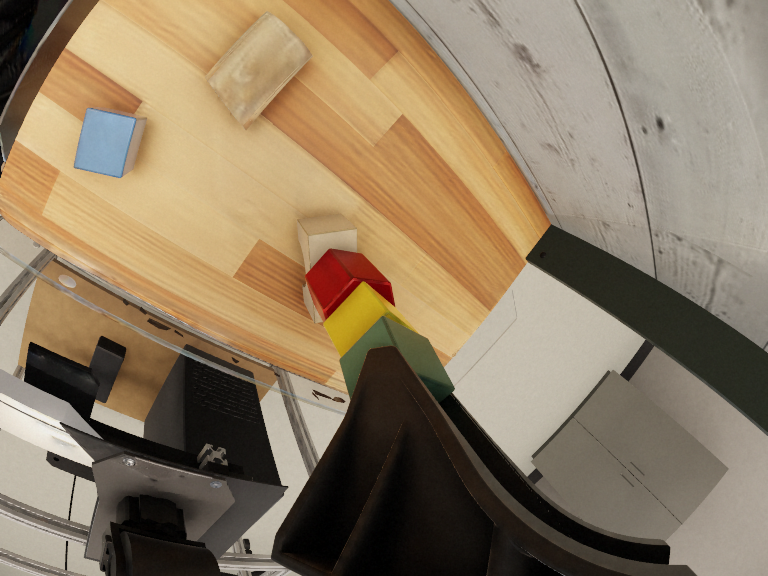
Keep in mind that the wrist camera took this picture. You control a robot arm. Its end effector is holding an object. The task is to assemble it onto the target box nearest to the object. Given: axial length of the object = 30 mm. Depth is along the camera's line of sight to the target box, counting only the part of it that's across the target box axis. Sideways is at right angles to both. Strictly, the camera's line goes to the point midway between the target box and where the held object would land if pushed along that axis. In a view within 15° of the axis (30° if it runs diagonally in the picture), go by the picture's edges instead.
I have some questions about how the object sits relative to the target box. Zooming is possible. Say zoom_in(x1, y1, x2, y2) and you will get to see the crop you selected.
zoom_in(290, 240, 470, 420)
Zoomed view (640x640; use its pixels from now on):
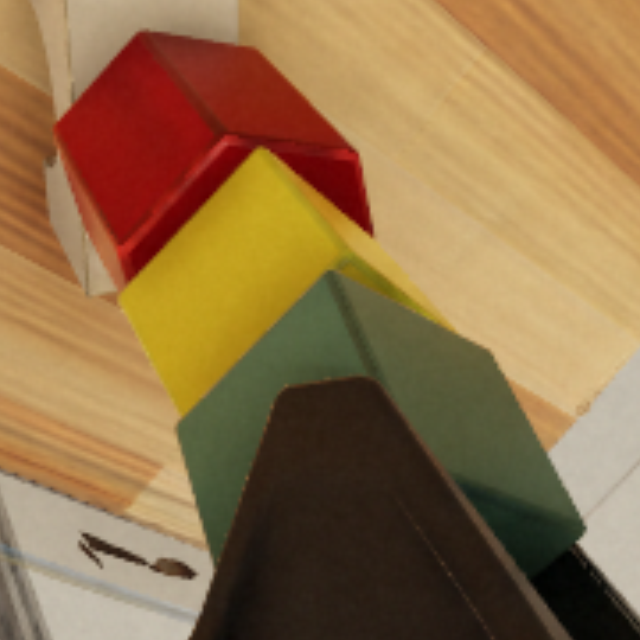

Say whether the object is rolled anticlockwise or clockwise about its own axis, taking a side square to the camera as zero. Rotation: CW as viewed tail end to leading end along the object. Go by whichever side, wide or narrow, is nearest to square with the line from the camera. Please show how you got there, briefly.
Across its leading end, its midline runs from (259, 459) to (415, 307)
Square to the camera, that would run from (224, 430) to (444, 341)
So it's rolled about 32° anticlockwise
Final answer: Anticlockwise

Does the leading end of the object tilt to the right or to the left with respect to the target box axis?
Right

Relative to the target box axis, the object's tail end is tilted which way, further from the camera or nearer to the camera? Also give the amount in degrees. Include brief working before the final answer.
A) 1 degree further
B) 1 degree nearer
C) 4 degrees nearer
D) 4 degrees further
If it were straight, the object would be seen about 46° from end-on
It's seen about 50° from end-on
Its tail end leans 50 - 46 = 4° further from the camera, so its leading end points nearer to the camera
Final answer: D

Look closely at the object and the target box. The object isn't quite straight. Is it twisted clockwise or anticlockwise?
anticlockwise

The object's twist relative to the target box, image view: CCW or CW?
CCW

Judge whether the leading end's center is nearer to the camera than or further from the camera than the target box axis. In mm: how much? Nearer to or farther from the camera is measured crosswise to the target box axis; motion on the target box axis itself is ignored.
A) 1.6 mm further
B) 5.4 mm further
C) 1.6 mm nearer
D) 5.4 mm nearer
D

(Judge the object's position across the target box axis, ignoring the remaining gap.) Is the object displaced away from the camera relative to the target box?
No
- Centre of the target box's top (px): (337, 389)
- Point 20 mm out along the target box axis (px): (410, 490)
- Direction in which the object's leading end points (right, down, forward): [-0.29, -0.58, 0.76]
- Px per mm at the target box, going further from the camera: 5.5
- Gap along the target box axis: 4.5 mm
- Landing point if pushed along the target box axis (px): (319, 365)
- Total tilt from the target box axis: 10 degrees
